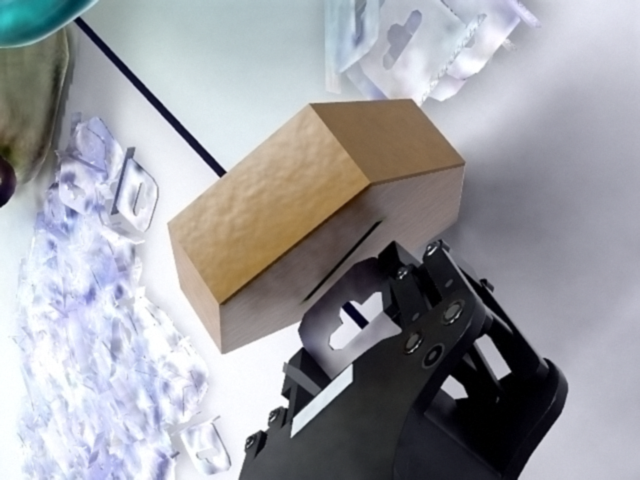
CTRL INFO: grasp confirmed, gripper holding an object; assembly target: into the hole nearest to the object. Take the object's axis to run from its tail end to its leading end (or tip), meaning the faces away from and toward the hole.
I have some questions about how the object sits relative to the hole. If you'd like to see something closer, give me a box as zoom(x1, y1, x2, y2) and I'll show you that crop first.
zoom(200, 170, 400, 370)
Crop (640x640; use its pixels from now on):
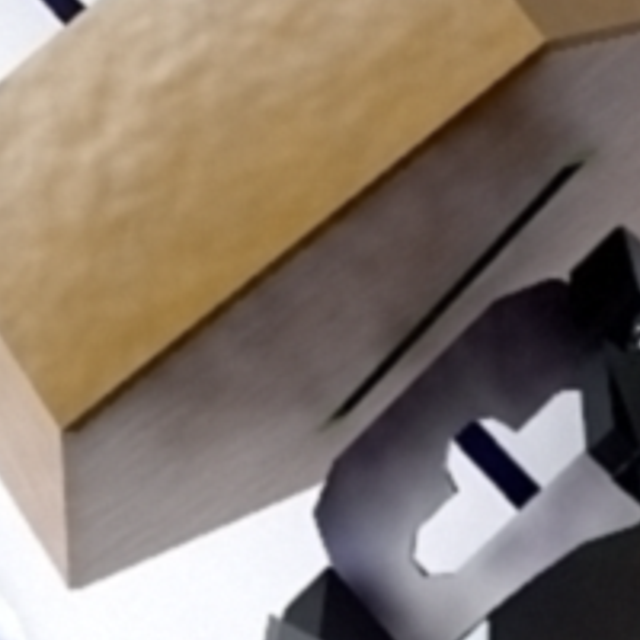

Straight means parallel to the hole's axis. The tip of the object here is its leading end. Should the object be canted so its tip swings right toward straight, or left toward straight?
Right

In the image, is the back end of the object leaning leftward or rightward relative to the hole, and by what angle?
Rightward, 6°

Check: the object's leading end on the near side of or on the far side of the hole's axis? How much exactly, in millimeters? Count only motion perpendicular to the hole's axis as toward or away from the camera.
far side, 8 mm

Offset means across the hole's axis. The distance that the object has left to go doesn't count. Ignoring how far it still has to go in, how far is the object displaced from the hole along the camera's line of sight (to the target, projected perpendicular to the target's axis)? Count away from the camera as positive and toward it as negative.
+8 mm

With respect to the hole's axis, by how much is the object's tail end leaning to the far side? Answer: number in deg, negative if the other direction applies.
3

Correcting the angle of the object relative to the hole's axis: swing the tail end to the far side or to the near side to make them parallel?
near side

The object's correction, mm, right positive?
7 mm

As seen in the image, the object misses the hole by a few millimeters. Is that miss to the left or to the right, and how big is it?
To the left, 7 mm

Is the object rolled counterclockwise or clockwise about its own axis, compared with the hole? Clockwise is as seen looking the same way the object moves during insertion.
clockwise
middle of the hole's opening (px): (448, 299)
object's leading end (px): (415, 380)
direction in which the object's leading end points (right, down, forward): [-0.65, -0.72, 0.23]
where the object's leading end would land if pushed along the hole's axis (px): (399, 357)
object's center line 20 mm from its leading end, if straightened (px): (532, 545)
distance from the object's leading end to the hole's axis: 11 mm
